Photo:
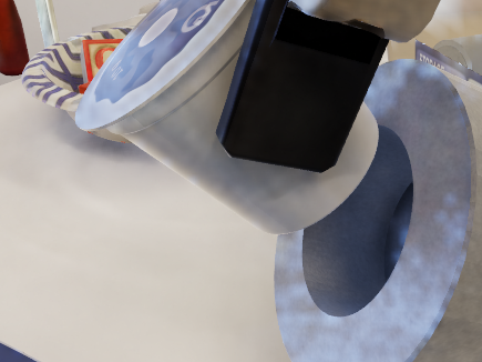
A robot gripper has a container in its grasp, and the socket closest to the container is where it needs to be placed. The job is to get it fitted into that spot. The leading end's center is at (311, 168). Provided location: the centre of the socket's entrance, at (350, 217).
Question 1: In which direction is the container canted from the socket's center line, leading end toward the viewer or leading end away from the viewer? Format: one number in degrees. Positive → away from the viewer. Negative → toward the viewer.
12

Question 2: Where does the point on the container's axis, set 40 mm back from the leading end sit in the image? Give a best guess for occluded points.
(190, 44)

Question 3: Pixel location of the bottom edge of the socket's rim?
(322, 311)

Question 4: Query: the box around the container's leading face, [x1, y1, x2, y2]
[249, 106, 380, 237]

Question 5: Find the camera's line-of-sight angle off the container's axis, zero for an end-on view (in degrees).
57°

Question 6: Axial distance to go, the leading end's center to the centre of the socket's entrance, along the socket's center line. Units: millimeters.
14.1 mm

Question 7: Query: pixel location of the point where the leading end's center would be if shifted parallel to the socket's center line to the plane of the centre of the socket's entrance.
(361, 183)

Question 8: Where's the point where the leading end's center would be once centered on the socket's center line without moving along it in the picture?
(299, 203)
